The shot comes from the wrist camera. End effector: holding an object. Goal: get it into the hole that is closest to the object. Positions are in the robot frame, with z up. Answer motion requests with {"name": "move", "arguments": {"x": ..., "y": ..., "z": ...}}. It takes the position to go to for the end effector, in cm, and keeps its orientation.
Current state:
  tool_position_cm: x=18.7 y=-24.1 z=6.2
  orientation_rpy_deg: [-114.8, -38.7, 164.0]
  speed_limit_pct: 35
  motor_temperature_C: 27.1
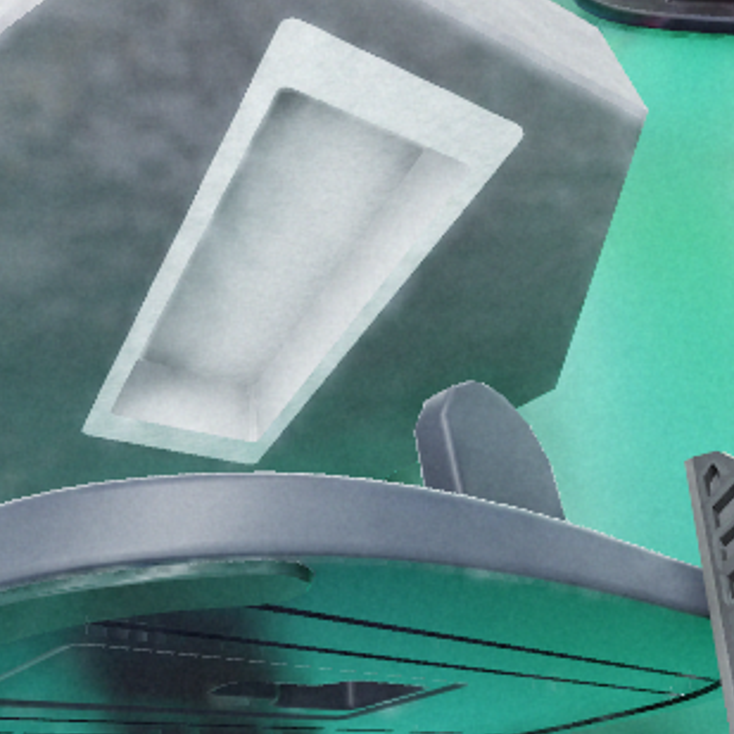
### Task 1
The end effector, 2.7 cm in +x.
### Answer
{"name": "move", "arguments": {"x": 21.4, "y": -24.1, "z": 6.2}}
